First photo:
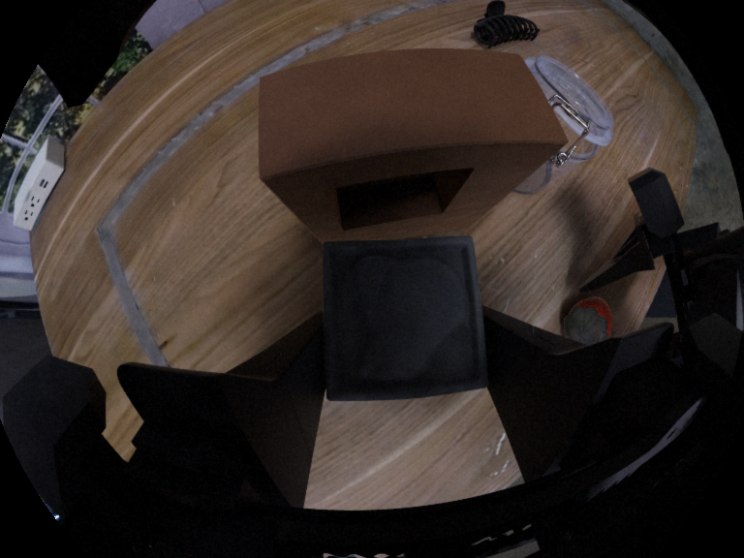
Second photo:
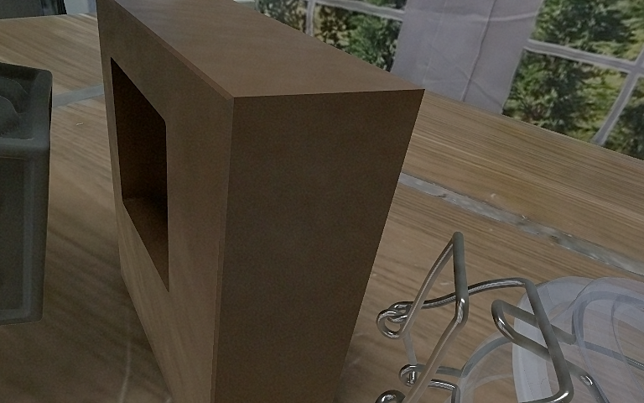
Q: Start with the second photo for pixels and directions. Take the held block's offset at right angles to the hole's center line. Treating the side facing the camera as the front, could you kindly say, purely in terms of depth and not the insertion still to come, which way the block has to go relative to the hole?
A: Toward the front

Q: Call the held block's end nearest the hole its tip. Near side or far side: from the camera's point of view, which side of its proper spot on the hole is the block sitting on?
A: Far side

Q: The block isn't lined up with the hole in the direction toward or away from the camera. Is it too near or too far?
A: Too far

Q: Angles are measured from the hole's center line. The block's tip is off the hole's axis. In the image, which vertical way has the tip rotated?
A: Down

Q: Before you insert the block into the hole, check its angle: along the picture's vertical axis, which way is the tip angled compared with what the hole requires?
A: Down

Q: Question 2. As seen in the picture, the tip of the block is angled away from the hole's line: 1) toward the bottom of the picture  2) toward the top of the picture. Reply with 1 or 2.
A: 1

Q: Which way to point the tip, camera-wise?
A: Away from the camera.

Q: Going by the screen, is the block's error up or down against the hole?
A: The error is down on the screen.
